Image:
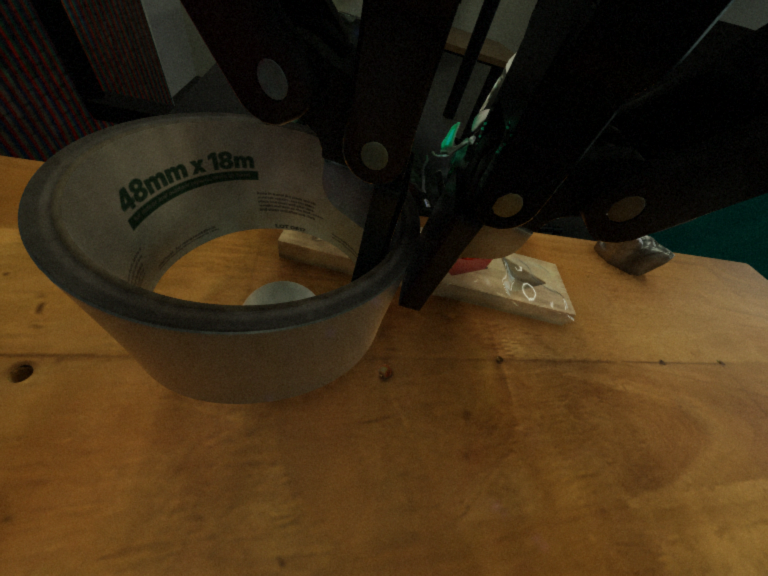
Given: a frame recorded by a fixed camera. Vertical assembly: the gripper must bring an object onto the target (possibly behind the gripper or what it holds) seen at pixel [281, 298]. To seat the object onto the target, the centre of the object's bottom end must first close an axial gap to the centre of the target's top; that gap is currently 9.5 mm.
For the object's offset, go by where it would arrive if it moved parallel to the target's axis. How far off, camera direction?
2.5 mm too close to the camera.
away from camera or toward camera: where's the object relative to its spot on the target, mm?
toward camera, 2.5 mm
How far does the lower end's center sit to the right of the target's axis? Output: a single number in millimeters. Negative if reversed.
-3.9
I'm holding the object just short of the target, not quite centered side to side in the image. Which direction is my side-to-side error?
Leftward.
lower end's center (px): (271, 290)
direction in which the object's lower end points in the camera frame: [-0.24, 0.61, 0.75]
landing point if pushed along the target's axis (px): (272, 303)
